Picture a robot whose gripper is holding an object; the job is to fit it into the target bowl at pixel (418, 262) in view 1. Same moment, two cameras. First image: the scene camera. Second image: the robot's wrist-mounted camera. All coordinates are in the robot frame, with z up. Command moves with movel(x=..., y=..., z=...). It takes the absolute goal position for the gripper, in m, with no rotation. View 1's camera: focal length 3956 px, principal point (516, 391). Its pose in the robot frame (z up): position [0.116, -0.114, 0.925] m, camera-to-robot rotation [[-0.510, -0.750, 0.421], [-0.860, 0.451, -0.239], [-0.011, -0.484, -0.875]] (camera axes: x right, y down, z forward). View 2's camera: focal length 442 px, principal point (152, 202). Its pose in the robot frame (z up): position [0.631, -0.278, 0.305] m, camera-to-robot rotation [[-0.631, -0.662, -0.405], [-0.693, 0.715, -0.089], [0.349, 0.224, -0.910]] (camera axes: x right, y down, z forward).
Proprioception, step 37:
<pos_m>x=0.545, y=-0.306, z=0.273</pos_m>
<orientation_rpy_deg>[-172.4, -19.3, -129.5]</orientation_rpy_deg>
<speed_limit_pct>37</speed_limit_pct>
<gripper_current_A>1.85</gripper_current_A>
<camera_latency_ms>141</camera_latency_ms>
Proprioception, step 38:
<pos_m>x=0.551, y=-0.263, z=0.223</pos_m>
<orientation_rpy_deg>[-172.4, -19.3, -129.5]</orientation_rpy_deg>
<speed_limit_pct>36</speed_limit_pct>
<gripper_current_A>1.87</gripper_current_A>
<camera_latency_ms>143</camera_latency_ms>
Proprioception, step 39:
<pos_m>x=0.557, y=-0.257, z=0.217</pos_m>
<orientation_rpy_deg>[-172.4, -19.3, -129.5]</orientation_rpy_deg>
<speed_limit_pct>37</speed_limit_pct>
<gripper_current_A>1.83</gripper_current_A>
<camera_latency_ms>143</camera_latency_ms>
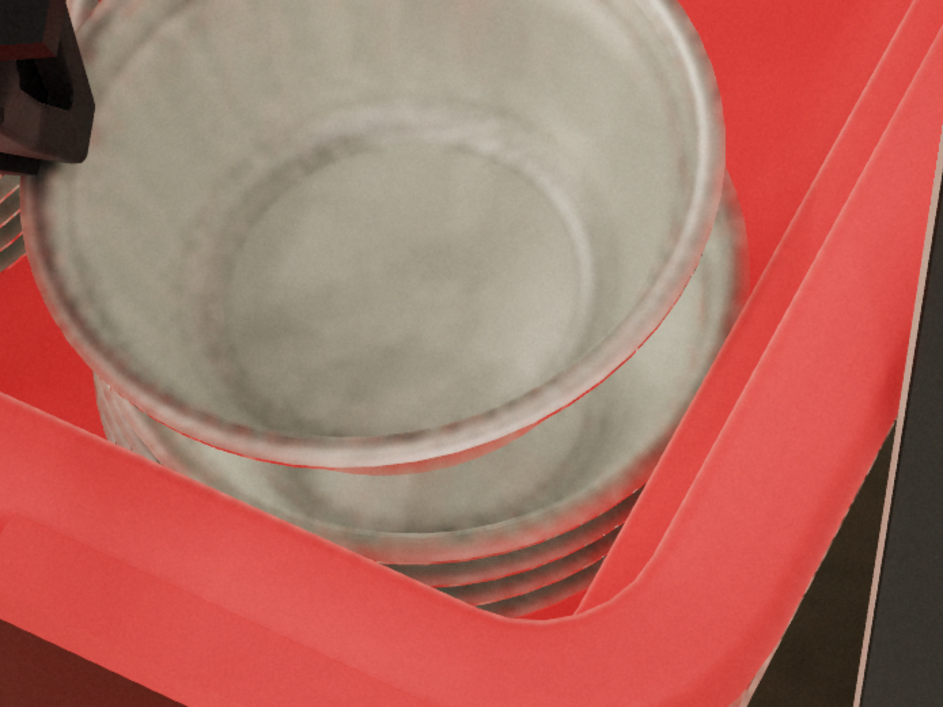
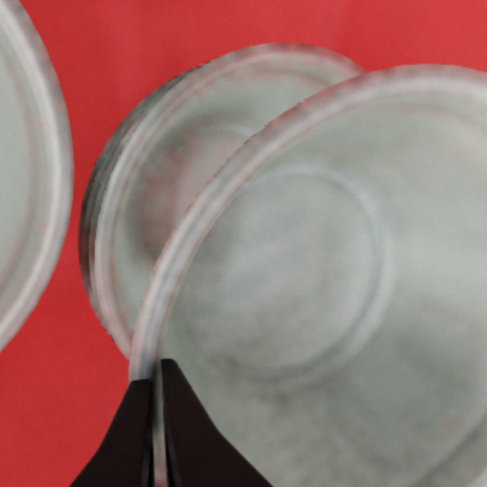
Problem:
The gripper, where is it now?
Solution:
x=0.557, y=-0.257, z=0.217
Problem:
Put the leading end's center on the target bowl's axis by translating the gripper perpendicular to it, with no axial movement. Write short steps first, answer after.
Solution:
Now at x=0.557, y=-0.257, z=0.217
Move by x=0.008, y=-0.009, z=0.000
x: 0.557 + 0.008 = 0.565
y: -0.257 - 0.009 = -0.266
z: 0.217 + 0.000 = 0.217
Final answer: movel(x=0.565, y=-0.266, z=0.217)
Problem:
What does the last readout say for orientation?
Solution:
[-172.4, -19.3, -129.5]
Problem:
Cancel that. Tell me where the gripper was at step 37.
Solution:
x=0.545, y=-0.306, z=0.273
